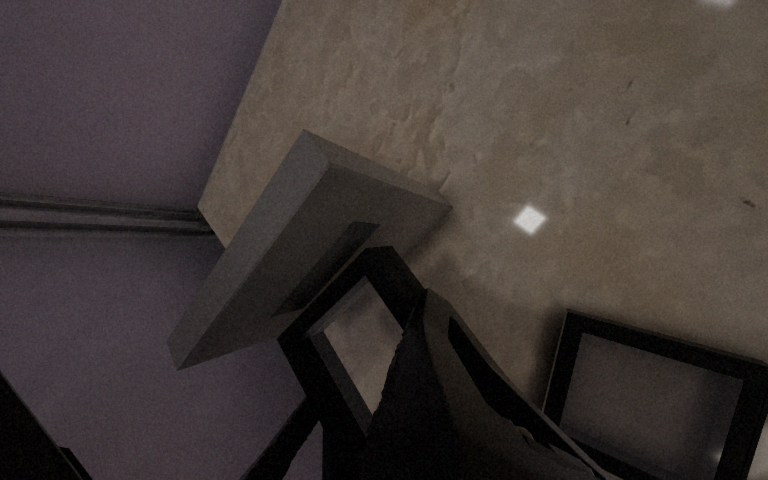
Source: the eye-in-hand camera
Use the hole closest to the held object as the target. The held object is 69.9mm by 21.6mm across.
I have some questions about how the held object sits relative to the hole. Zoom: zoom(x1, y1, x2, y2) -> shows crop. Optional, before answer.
zoom(180, 150, 450, 420)
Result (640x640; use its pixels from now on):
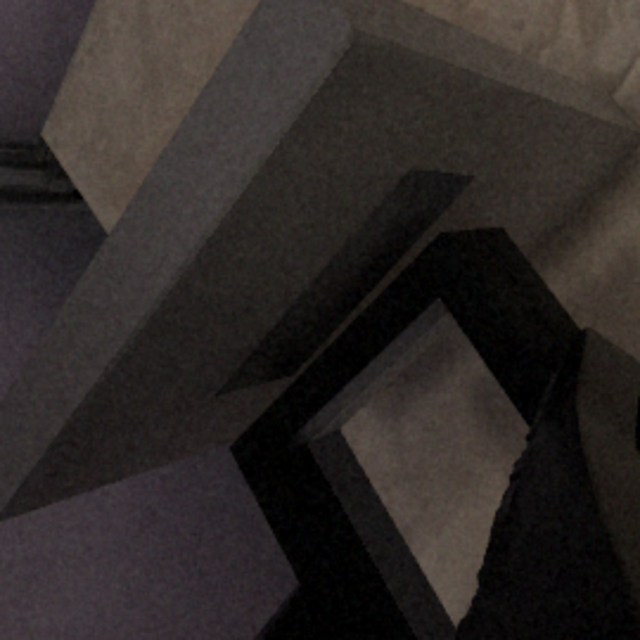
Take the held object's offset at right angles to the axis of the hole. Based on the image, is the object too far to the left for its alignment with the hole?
Yes
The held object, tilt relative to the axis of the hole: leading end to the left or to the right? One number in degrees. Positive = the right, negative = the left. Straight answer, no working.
0
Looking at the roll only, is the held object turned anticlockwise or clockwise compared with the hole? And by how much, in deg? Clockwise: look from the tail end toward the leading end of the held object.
0°
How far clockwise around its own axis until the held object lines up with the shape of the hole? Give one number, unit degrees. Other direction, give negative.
0
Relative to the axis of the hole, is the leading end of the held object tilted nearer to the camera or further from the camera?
Nearer
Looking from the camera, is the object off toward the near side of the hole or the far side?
Near side
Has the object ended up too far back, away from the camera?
No
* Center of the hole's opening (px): (341, 289)
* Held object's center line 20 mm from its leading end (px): (414, 426)
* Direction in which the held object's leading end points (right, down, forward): [-0.57, -0.76, 0.31]
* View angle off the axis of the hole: 68°
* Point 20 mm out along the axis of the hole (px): (391, 368)
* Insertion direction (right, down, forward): [-0.57, -0.74, 0.35]
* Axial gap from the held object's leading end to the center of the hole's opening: 12.3 mm
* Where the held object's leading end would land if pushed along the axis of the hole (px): (329, 290)
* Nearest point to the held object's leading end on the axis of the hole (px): (371, 337)
